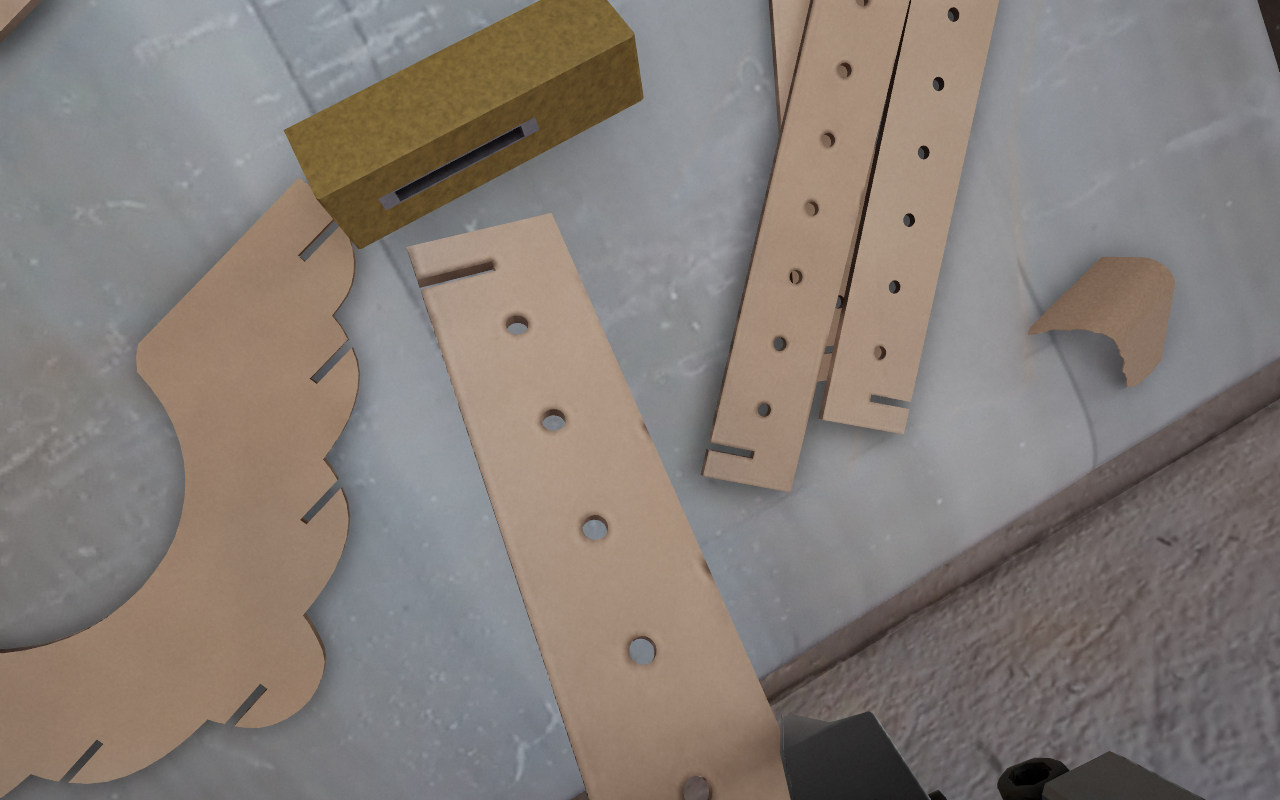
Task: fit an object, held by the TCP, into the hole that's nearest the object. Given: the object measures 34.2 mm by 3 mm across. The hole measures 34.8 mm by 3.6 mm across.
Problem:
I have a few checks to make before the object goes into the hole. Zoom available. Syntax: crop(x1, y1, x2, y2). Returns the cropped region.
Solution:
crop(200, 50, 950, 800)
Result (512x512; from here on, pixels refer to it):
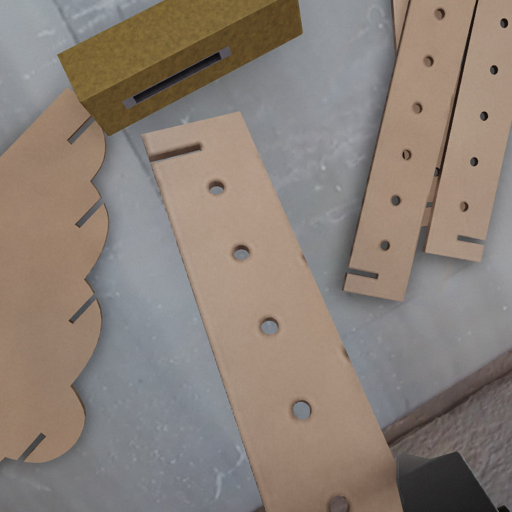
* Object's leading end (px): (192, 125)
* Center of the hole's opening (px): (177, 77)
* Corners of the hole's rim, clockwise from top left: (132, 97), (219, 51), (221, 58), (136, 103)
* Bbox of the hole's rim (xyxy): [132, 51, 221, 103]
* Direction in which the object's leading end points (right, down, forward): [-0.38, -0.84, 0.38]
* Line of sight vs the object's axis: 51°
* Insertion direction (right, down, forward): [-0.49, -0.78, 0.38]
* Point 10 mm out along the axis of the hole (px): (189, 96)
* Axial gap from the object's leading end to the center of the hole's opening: 22.5 mm
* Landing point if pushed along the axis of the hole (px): (166, 81)
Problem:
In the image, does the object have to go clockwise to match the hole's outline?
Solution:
No.
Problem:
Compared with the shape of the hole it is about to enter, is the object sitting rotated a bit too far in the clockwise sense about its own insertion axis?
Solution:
Yes
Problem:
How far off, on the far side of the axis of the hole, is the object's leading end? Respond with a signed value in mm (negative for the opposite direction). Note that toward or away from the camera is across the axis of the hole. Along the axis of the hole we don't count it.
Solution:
-0.9
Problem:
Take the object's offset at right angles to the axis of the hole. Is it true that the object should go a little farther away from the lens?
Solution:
Yes
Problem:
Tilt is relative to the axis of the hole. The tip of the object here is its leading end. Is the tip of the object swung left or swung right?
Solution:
It's swung right.
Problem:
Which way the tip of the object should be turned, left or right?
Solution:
It should be turned to the left.
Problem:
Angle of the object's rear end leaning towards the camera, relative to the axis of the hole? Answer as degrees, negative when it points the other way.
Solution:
0
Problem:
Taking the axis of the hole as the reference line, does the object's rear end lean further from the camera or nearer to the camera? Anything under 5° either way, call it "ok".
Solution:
ok
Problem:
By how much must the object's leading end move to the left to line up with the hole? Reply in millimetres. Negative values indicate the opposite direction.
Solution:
-4.3
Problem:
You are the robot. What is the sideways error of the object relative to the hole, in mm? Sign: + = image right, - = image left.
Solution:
-4.3 mm
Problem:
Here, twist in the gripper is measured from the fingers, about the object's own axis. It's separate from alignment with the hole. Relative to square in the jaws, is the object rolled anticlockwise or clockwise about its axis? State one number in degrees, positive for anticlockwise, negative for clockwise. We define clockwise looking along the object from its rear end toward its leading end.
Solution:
-18
